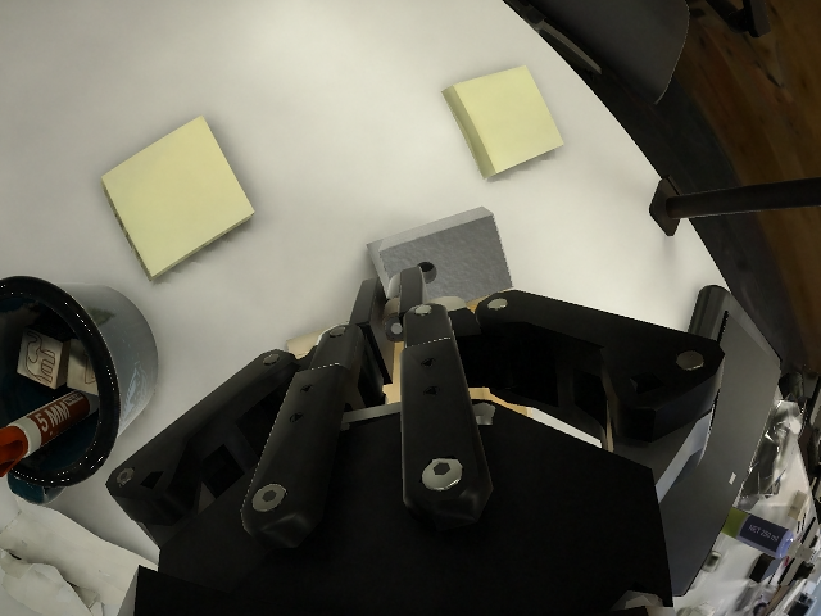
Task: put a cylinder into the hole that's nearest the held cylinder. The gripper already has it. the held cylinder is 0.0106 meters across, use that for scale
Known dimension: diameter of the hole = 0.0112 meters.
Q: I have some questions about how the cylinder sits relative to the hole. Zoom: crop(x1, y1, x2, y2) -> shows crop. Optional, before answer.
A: crop(350, 200, 480, 330)
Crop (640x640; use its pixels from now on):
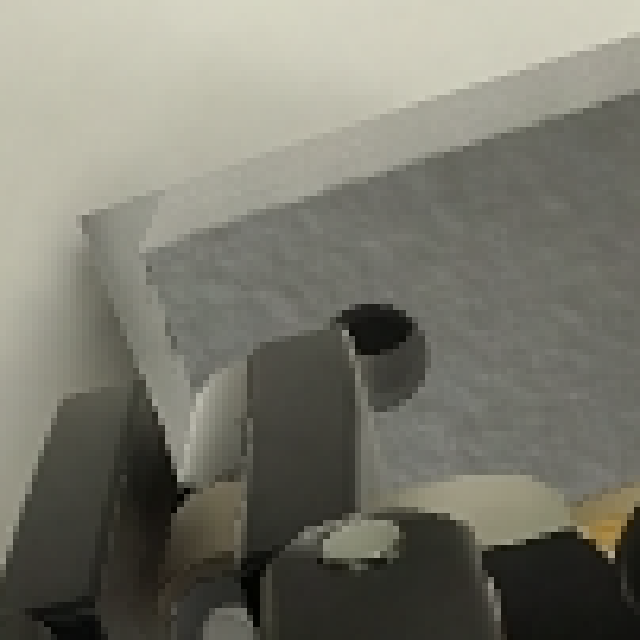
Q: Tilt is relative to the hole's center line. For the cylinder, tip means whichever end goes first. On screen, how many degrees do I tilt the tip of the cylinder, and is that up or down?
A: 1.7°, down
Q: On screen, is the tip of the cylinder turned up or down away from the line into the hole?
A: up
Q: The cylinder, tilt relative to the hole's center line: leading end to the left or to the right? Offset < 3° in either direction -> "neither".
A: neither
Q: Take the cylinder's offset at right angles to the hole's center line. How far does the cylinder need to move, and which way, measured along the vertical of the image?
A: 4 mm toward the bottom
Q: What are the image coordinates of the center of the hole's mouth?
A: (372, 358)
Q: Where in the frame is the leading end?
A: (257, 419)
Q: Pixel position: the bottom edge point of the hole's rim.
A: (371, 412)
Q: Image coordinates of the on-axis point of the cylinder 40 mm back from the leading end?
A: (233, 608)
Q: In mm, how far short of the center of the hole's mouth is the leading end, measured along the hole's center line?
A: Hard to tell from nearly end-on: probably 27 to 49 mm. A side view would settle it.
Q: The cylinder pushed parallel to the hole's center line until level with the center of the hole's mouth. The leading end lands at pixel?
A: (270, 319)
